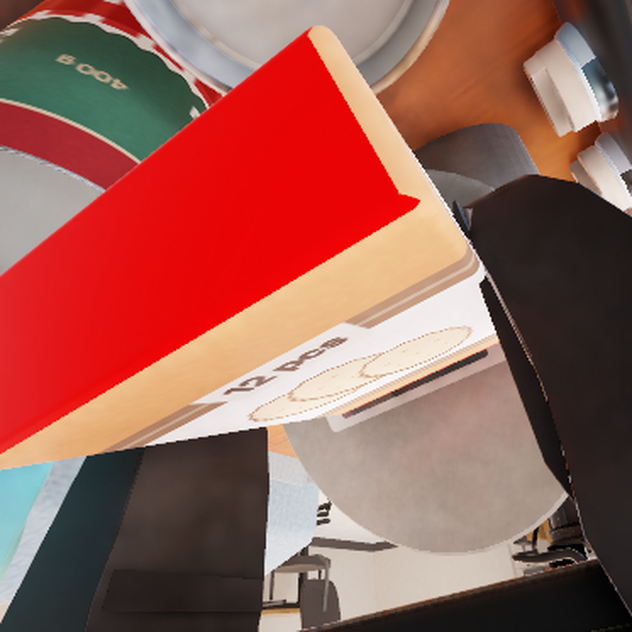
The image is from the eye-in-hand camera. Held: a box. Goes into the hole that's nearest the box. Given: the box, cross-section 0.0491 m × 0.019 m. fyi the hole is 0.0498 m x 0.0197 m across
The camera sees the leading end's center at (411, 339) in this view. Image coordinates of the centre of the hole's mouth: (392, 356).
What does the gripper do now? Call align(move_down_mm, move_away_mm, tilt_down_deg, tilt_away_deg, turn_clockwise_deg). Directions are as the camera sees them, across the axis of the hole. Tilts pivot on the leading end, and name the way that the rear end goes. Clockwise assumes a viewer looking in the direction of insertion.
align(3.3, 11.2, 8, 12, 1)
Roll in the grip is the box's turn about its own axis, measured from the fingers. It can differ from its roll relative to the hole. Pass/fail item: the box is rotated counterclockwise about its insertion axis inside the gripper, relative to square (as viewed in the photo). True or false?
True
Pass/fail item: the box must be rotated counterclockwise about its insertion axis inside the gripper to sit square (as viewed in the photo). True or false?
False
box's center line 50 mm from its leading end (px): (282, 305)
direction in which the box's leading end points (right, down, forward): [0.40, 0.20, 0.89]
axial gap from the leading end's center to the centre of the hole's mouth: 7.6 mm
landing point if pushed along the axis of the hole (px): (425, 336)
